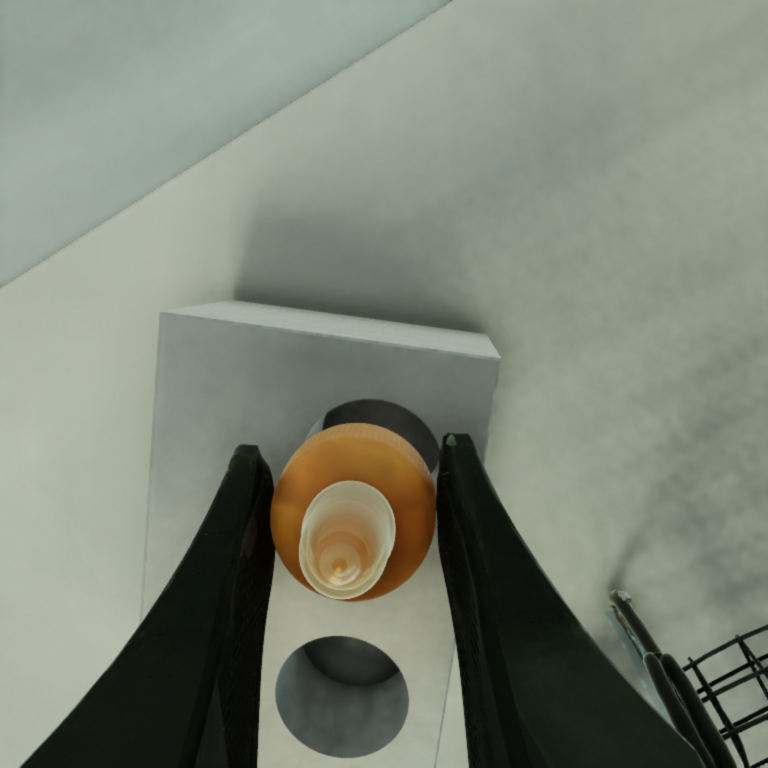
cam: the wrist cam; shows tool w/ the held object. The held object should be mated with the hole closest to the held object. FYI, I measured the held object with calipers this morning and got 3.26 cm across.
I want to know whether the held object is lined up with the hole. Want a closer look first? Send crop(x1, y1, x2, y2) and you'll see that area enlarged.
crop(160, 350, 560, 750)
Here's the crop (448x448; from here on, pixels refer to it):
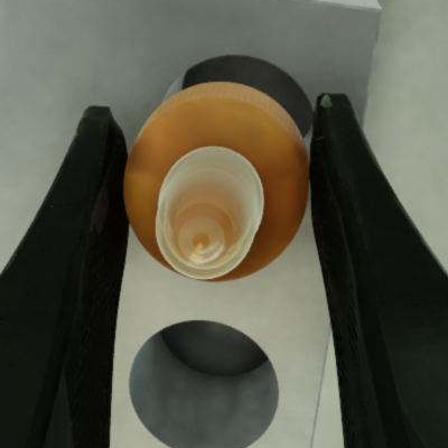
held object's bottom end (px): (220, 169)
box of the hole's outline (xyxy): [157, 55, 316, 210]
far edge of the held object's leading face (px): (189, 253)
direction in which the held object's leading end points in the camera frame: [0.02, 0.04, 1.00]
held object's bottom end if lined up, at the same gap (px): (226, 161)
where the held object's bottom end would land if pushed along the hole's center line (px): (230, 141)

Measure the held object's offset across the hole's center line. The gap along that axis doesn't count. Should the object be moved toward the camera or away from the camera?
toward the camera

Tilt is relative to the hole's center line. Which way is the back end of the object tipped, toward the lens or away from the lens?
Toward the lens

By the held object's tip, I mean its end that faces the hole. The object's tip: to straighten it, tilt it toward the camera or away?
Toward, by 13°.
